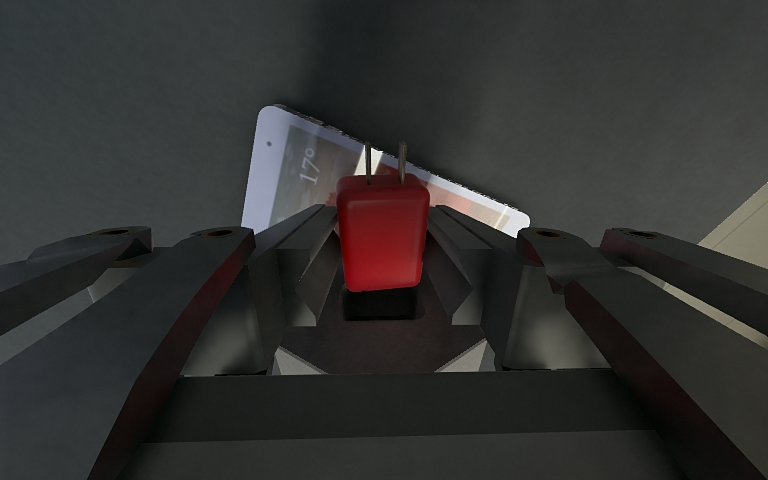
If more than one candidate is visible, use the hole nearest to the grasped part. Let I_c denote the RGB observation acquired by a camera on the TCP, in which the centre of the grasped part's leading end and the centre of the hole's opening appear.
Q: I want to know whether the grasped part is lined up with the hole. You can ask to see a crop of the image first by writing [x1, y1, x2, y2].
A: [250, 110, 520, 380]
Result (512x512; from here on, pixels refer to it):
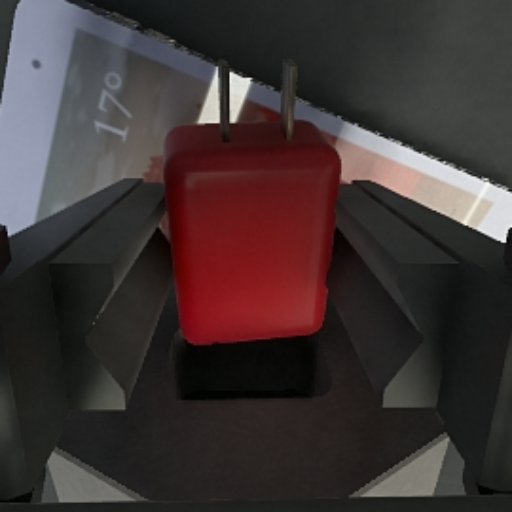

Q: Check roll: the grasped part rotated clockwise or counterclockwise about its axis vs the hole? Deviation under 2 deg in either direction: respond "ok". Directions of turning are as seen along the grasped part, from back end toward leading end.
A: Counterclockwise

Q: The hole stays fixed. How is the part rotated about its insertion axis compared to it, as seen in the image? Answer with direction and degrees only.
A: counterclockwise 6 degrees

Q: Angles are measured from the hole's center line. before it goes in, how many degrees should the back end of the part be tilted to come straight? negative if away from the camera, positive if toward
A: -7°

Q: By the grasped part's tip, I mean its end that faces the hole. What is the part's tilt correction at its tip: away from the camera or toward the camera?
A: The tip needs 7° toward the camera.

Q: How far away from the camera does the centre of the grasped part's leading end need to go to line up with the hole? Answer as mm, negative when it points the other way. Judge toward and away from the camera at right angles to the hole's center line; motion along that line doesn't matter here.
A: -12.3

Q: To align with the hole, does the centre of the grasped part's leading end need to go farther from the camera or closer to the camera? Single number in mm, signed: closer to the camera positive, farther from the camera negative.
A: 12.3

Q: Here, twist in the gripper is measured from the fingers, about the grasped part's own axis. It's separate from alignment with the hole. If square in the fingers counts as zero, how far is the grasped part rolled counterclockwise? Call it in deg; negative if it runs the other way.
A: 6

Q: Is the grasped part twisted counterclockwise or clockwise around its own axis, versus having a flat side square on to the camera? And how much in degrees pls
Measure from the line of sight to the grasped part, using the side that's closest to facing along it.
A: Counterclockwise, 7 deg
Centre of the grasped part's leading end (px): [248, 315]
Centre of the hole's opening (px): [247, 358]
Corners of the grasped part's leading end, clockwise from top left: [184, 295], [301, 285], [320, 337], [185, 350]
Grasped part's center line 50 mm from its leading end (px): [247, 131]
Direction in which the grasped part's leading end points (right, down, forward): [0.00, 0.83, 0.56]
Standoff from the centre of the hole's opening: 3.8 mm
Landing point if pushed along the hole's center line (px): [248, 327]
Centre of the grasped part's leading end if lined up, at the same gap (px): [246, 345]
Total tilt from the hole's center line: 7 deg
